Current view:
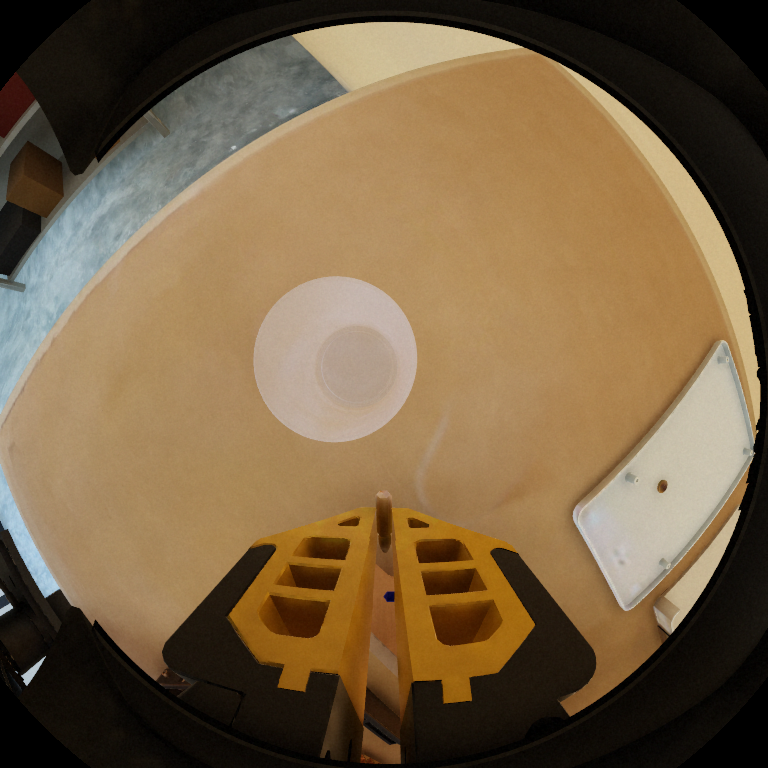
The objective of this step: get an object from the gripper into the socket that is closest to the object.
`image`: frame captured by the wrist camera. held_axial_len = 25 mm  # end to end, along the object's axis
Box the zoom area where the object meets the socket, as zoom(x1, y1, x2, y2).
zoom(290, 450, 470, 630)
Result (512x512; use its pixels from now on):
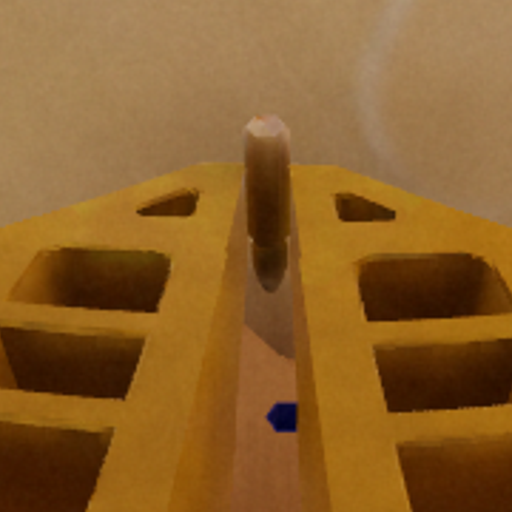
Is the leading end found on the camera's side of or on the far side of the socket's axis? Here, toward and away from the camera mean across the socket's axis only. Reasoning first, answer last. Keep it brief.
Leading end at (270, 287), socket at (286, 417)
Gap along the axis ≈ 34.2 mm
Pushed straight in, it lands at (270, 435)
Its miss has a component of 18.6 px towards the camera
Scale that way ≈ 5.89 px/mm
Offset = 18.6 / 5.89 = 3.2 mm
Final answer: camera's side
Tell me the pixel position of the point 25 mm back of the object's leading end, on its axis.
(265, 127)
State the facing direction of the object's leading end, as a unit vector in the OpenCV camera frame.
[0.02, 0.92, 0.40]
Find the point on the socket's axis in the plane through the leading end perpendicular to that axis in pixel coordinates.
(290, 266)
